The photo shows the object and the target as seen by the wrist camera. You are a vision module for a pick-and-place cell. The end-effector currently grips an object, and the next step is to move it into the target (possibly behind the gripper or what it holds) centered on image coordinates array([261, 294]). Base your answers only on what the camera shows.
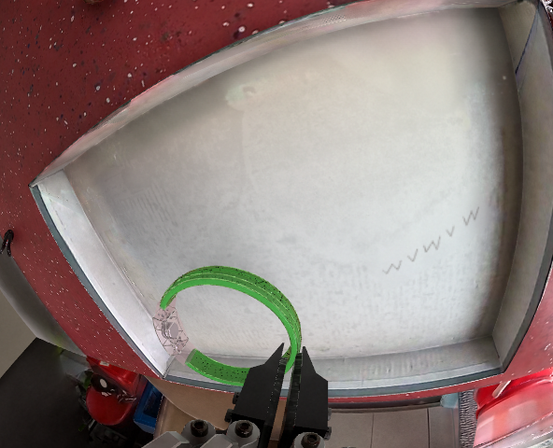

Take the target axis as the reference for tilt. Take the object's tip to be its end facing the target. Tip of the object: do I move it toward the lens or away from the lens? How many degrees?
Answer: Toward the lens, 11°
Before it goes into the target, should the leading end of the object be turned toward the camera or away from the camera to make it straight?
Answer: toward
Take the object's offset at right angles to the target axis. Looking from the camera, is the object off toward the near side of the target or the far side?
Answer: Far side
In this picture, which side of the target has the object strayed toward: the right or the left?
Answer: It has strayed toward the left.
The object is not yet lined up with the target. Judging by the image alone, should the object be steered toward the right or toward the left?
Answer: Toward the right
